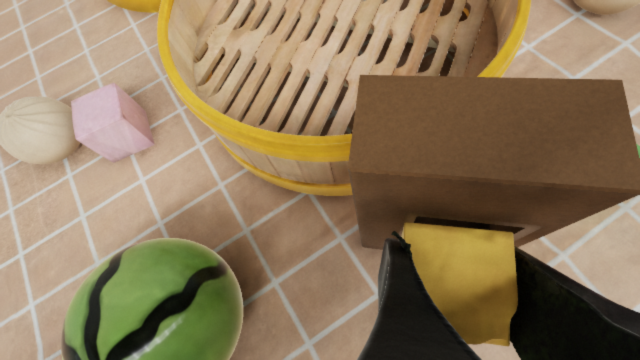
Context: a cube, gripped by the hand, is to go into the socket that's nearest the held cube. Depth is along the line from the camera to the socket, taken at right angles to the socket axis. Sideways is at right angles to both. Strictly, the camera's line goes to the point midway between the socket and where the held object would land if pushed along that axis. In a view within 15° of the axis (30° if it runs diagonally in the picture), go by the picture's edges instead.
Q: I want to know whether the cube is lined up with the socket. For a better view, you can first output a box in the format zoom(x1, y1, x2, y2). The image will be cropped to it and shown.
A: zoom(330, 110, 580, 360)
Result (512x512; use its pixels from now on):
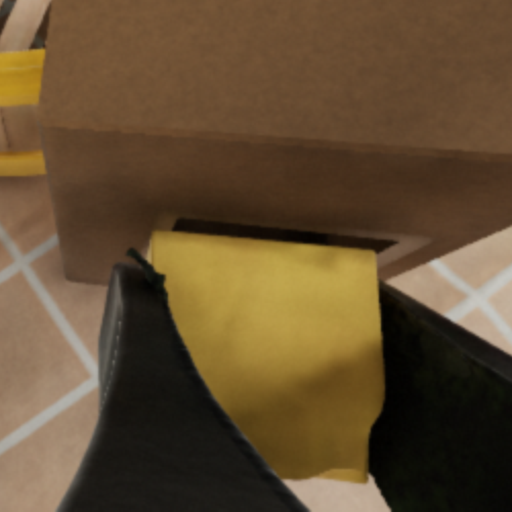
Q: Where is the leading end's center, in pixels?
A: (242, 255)
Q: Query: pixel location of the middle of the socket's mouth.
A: (260, 252)
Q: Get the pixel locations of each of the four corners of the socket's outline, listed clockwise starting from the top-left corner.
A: (177, 217), (402, 240), (328, 280), (157, 260)
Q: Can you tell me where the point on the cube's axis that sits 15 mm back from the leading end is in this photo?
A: (241, 338)
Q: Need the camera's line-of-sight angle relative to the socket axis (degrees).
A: 76
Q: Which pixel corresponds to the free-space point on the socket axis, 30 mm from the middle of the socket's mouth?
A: (260, 412)
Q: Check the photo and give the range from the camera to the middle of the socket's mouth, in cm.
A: 14.4 cm
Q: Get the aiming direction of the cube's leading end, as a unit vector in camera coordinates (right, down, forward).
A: [0.13, -0.95, 0.29]
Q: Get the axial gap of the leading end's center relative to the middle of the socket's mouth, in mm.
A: 3.4
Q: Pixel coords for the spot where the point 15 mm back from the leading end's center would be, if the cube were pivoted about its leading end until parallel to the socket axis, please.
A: (241, 338)
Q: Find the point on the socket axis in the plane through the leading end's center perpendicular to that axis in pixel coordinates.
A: (260, 269)
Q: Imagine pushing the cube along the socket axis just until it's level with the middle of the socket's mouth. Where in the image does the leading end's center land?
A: (242, 237)
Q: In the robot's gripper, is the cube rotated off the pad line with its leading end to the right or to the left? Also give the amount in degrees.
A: 5 degrees right
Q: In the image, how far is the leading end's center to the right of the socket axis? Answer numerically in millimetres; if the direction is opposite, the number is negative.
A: -3.2
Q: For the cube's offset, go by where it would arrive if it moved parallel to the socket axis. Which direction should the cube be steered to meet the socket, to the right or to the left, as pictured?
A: It should be steered to the right.
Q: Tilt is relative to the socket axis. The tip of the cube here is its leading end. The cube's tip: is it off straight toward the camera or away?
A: Toward, by 4°.
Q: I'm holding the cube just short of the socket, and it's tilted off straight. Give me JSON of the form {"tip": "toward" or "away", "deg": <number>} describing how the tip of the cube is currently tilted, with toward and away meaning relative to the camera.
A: {"tip": "toward", "deg": 4}
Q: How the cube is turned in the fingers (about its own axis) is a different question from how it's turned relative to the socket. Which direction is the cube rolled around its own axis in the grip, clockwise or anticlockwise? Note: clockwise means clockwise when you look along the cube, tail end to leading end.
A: Anticlockwise
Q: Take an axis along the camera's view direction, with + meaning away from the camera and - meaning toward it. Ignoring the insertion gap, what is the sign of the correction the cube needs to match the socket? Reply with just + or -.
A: +
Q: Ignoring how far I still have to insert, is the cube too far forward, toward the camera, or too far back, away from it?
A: It's too far forward.
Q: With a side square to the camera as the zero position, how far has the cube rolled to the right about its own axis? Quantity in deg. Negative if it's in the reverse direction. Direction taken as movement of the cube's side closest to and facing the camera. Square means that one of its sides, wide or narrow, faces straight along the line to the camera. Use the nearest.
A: 9
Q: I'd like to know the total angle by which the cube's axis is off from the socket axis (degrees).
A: 4
